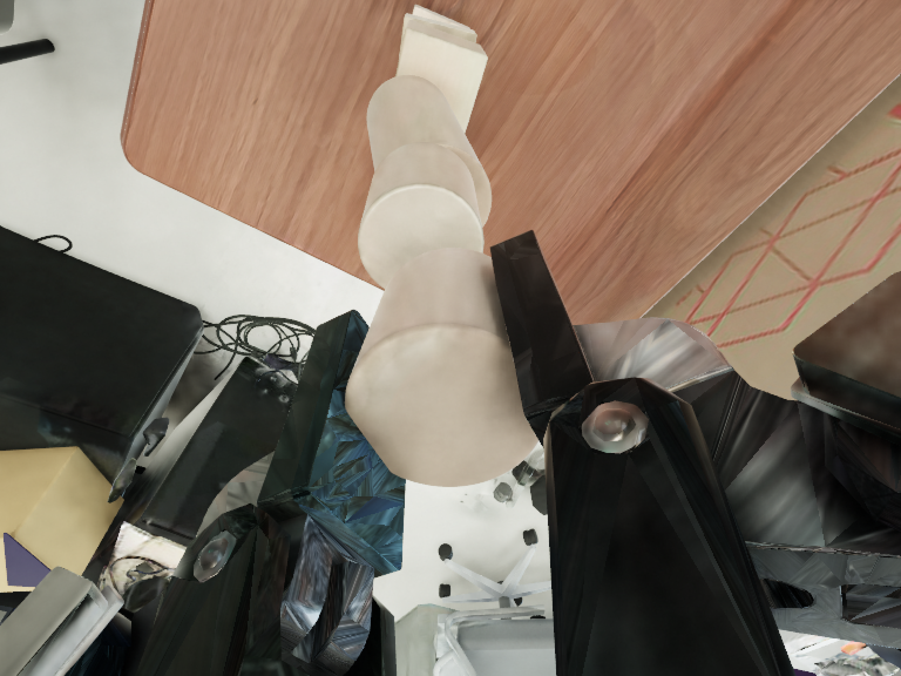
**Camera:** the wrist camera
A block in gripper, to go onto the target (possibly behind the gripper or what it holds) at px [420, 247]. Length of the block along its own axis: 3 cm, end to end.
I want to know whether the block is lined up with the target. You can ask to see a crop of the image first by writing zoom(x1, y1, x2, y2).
zoom(250, 90, 690, 530)
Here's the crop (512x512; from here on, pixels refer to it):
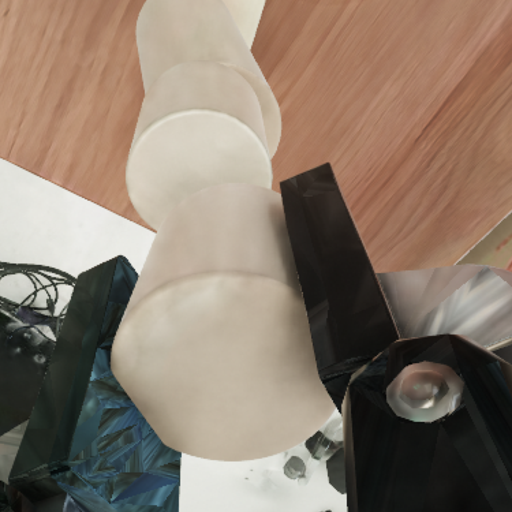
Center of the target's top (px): [198, 183]
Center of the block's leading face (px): [237, 264]
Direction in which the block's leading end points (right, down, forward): [0.04, -0.49, 0.87]
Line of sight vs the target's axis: 27.7°
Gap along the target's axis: 21.5 mm
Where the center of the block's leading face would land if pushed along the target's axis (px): [233, 200]
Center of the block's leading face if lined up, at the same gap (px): [196, 245]
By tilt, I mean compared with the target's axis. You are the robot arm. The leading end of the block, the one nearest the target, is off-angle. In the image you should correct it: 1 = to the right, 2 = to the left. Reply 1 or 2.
2
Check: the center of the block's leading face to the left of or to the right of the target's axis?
Right
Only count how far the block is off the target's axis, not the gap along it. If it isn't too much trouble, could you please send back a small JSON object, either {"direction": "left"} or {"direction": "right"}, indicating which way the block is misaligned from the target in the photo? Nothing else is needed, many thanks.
{"direction": "right"}
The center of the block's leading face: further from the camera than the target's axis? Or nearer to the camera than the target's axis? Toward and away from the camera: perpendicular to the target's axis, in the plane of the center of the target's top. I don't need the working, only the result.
Further
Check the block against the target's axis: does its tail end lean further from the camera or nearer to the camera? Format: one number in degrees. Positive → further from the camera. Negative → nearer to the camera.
-9.0
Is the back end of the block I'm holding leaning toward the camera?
Yes.
